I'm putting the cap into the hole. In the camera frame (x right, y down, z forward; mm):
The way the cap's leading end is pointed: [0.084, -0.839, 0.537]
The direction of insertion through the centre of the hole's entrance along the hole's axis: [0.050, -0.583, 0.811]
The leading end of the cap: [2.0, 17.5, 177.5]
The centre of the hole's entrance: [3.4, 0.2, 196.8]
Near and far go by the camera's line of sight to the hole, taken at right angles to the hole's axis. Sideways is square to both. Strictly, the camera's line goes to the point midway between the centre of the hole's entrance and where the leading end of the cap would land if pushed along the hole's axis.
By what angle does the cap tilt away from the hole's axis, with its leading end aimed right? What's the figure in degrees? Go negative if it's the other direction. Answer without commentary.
1.3

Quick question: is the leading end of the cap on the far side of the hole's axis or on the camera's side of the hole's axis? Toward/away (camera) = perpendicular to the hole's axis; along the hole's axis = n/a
Far side

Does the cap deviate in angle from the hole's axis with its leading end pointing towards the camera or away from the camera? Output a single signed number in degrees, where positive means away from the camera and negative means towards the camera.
-21.6
